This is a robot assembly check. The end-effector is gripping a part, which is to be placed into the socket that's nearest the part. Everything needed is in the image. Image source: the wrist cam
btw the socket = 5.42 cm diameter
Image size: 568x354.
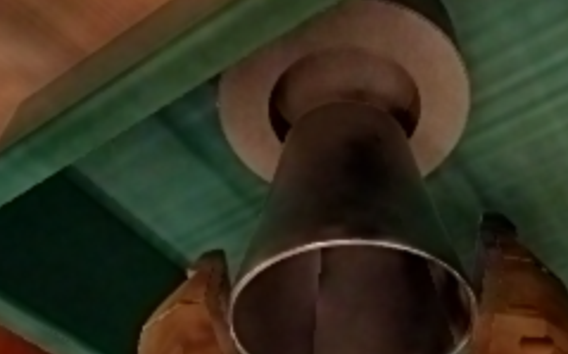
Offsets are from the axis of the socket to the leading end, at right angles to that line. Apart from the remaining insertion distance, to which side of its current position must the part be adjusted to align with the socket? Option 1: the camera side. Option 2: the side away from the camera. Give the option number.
1
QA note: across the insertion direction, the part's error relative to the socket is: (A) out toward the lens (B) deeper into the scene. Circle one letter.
B
